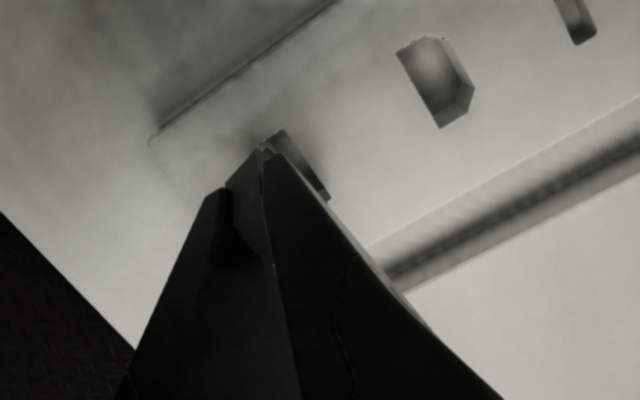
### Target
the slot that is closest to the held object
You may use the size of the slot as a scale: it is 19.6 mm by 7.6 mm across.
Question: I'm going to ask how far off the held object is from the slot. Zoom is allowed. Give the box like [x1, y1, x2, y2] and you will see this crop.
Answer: [200, 90, 370, 260]
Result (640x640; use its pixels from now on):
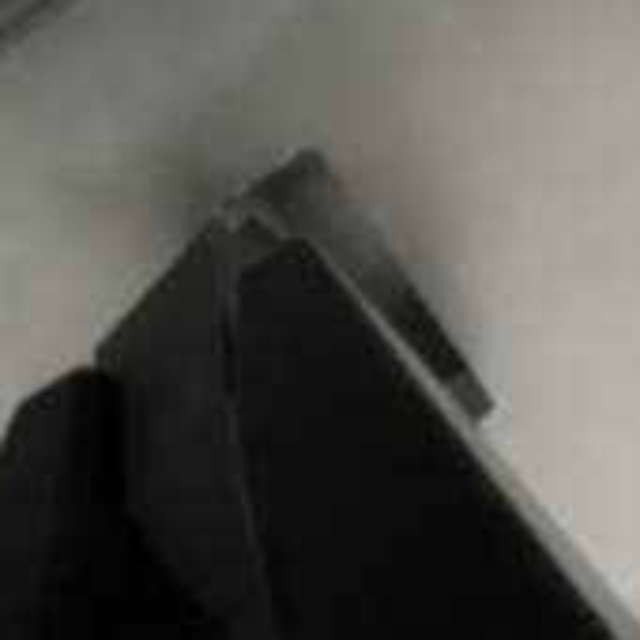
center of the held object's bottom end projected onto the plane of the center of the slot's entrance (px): (335, 347)
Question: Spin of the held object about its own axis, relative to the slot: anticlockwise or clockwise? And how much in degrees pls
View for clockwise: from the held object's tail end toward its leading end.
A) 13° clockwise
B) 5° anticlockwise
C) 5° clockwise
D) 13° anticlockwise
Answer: D
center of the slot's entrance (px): (356, 311)
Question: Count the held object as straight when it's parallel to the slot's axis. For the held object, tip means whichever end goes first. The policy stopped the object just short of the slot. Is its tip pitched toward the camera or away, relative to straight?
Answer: Its tip is pitched away from the camera.
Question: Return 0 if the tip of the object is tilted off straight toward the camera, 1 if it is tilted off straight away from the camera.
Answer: 1
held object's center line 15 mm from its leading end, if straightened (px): (296, 456)
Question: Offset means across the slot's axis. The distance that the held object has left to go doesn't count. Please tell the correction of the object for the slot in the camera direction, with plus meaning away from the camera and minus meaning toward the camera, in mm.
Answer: -2.6 mm
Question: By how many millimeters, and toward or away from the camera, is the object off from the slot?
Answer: 2.6 mm away from the camera.
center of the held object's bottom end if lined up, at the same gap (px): (352, 321)
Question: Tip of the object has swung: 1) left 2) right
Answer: 2
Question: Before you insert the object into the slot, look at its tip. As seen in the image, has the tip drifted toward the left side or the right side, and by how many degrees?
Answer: The right side, 2 degrees
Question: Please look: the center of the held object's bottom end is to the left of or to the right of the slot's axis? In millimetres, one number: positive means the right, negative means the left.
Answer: -0.4
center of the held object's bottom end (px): (332, 357)
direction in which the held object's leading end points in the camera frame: [0.09, -0.33, 0.94]
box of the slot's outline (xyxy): [209, 143, 497, 467]
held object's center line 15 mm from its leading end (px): (287, 445)
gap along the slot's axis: 1.8 mm
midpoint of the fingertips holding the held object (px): (216, 384)
